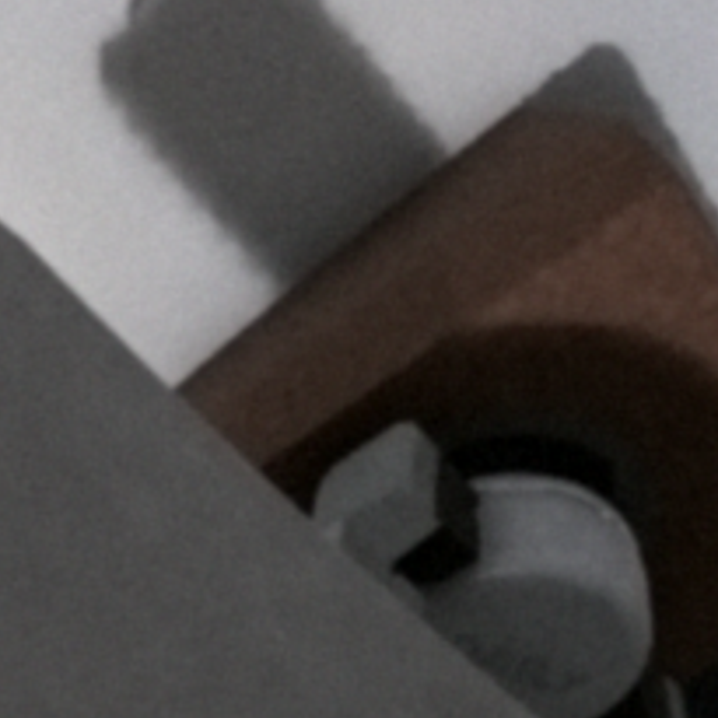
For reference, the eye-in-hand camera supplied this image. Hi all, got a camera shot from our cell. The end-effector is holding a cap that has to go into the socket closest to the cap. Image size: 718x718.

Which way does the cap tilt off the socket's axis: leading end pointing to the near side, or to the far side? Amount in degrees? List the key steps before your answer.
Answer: Leading end at [510, 576]
10 mm back along its center line: [515, 620]
If it were straight, that would be at [526, 622]
The difference has a component of 4.5 px to the near side
At about 4.41 px/mm, that's 4.5 / 4.41 = 1.0 mm
Its back end leans asin(1.0 / 10) = 6° that way, so its leading end points to the far side
Answer: Far side, 6 degrees
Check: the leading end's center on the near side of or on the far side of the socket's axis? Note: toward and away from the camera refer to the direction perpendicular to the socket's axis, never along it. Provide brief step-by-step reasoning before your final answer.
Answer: Leading end at [510, 576], socket at [501, 547]
Gap along the axis ≈ 9.3 mm
Pushed straight in, it lands at [496, 538]
Its miss has a component of 10.0 px to the near side
Scale that way ≈ 4.38 px/mm
Offset = 10.0 / 4.38 = 2.3 mm
Answer: Near side
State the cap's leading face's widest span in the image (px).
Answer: 257 px
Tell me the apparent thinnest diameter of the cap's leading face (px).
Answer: 193 px
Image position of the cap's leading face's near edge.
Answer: [477, 476]
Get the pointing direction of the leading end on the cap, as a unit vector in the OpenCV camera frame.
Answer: [-0.08, -0.45, 0.89]
